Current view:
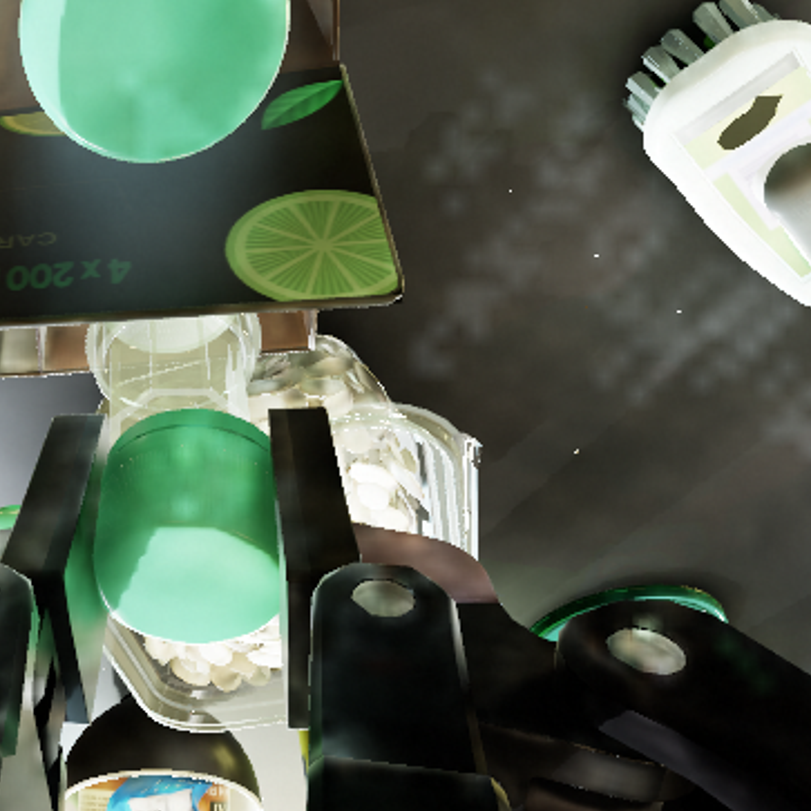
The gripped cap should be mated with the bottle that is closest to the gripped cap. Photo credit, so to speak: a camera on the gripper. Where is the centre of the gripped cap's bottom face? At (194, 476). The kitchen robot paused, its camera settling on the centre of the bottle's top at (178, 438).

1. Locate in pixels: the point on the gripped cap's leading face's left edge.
(105, 476)
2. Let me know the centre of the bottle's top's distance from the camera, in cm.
12.2 cm
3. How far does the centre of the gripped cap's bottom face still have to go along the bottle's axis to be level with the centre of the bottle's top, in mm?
5.0 mm
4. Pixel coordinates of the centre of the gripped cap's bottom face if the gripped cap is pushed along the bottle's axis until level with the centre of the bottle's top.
(192, 450)
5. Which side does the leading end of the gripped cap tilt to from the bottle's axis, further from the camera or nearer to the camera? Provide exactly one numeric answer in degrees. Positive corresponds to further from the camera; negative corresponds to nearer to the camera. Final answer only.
5.0
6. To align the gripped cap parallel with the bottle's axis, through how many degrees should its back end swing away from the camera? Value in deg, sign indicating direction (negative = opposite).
5.0
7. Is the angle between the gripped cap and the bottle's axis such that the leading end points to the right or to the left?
Right
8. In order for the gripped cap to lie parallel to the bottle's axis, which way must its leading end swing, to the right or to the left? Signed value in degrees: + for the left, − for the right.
5.1
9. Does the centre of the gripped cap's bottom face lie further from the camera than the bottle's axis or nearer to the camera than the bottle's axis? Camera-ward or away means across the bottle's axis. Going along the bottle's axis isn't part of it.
Further
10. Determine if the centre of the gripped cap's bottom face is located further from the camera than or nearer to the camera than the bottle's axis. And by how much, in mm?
2.6 mm further
